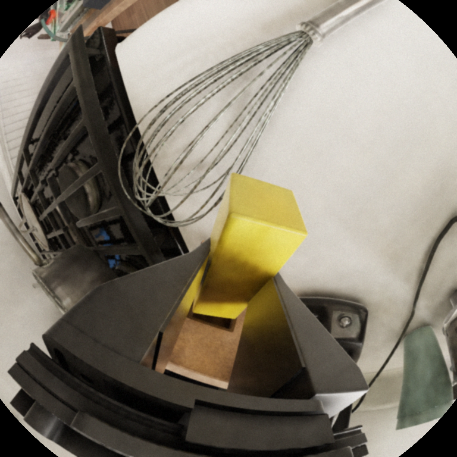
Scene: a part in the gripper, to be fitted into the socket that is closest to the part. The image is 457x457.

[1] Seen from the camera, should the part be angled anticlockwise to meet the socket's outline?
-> No
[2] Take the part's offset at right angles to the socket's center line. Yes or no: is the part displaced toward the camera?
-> Yes
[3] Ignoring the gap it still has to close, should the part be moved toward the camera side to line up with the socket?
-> No
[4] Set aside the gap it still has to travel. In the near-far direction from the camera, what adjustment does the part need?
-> Move it farther from the camera.
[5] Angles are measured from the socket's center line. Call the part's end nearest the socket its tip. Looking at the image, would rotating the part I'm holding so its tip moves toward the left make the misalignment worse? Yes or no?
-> Yes
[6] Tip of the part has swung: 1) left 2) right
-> 1
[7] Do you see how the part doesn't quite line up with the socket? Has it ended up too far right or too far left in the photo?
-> It's ended up too far left.
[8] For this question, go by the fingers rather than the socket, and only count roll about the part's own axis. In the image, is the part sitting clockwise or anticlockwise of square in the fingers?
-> anticlockwise
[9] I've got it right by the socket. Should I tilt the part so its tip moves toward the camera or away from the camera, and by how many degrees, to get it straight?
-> Tip toward the camera, 7°
